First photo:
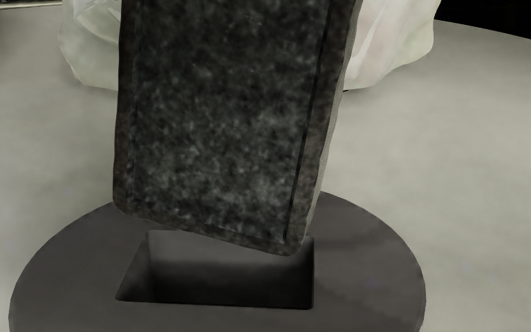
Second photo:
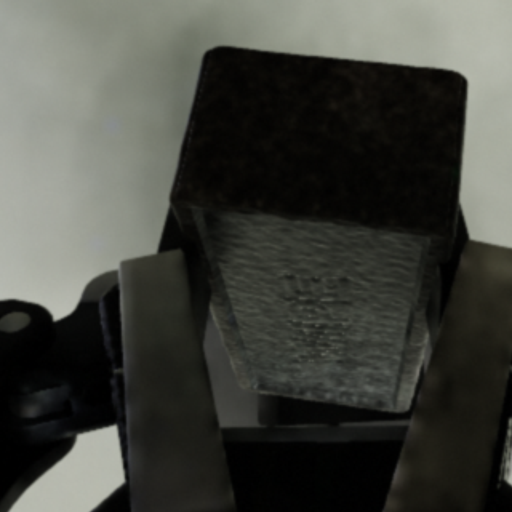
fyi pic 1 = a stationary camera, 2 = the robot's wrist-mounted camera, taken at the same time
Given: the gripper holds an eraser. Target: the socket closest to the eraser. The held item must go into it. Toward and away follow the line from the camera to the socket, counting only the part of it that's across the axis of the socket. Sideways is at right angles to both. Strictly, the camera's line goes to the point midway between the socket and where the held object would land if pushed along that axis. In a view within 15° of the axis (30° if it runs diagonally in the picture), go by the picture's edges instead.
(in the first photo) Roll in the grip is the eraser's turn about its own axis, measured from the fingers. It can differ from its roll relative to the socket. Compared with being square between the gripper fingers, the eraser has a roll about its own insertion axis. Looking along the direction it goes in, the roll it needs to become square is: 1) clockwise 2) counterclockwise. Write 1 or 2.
2
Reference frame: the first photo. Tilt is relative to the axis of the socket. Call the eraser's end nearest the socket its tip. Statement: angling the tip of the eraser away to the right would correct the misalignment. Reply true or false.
true
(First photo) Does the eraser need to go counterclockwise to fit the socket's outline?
Yes
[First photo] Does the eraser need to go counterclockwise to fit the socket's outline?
Yes
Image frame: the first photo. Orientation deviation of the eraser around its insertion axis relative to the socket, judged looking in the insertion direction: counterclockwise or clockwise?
clockwise
